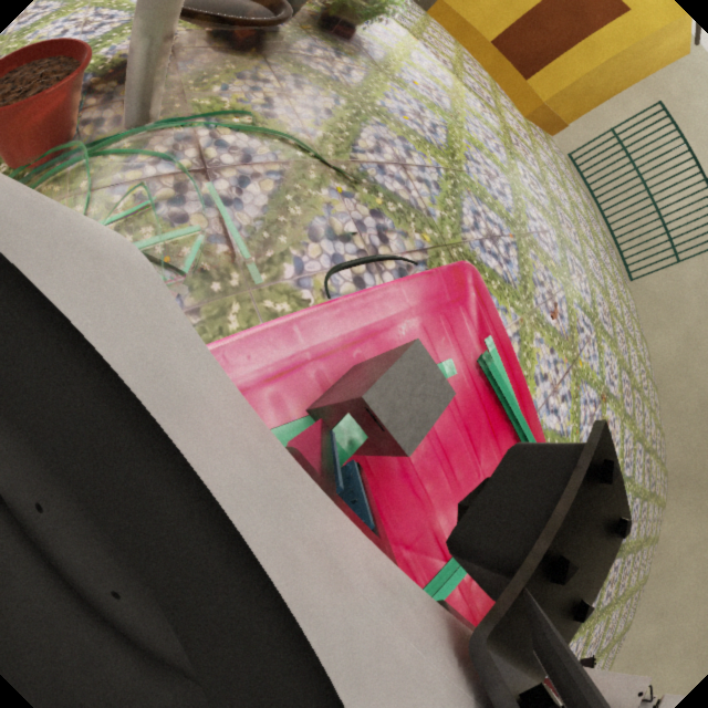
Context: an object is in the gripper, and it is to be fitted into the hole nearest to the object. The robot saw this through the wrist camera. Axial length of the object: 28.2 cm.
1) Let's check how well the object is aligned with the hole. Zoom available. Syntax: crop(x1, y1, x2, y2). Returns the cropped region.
crop(310, 350, 430, 470)
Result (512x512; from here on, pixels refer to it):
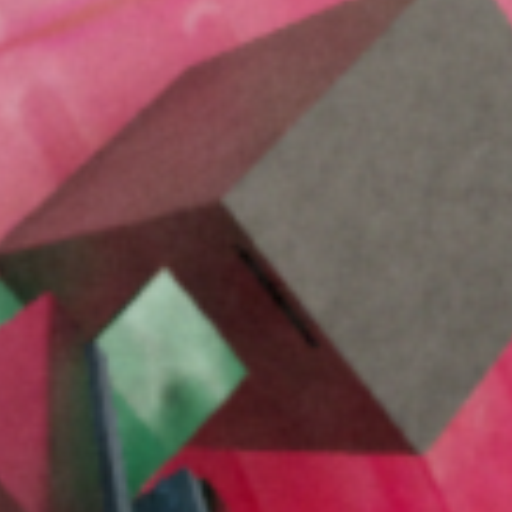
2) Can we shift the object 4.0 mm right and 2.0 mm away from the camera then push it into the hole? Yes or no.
No. Swing the object's tail end 4° away from the camera, pivoting on its leading end. Then make that move, and guide it straight in.
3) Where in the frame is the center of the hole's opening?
(276, 295)
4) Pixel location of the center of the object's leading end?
(205, 321)
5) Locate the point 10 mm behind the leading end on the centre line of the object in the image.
(150, 381)
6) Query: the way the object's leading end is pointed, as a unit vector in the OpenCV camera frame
[0.59, -0.54, 0.60]
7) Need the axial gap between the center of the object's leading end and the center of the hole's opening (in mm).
9.4
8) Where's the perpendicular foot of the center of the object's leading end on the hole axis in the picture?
(226, 350)
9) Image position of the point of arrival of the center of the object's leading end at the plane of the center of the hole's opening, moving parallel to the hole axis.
(256, 266)
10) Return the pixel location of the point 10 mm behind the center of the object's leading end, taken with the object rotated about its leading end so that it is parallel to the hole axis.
(147, 382)
